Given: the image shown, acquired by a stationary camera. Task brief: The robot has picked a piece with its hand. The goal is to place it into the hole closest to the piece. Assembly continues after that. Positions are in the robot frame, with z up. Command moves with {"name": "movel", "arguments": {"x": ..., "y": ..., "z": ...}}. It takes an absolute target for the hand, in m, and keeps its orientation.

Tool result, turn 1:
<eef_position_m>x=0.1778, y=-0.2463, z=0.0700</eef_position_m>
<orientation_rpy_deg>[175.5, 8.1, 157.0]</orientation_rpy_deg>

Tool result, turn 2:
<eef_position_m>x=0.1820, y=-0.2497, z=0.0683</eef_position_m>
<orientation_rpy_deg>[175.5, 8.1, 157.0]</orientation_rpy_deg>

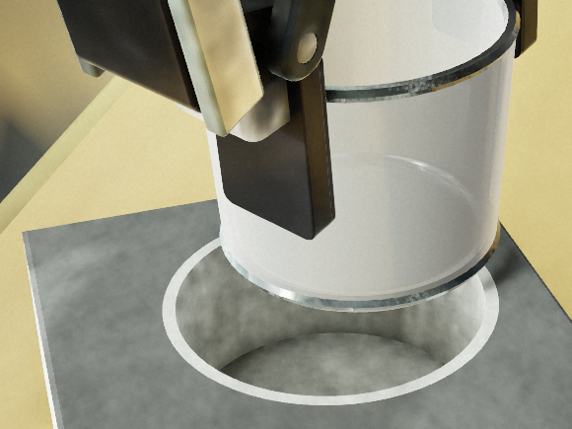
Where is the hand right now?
x=0.1820, y=-0.2497, z=0.0683

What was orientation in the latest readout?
[175.5, 8.1, 157.0]

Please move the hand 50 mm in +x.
{"name": "movel", "arguments": {"x": 0.2320, "y": -0.2497, "z": 0.0683}}
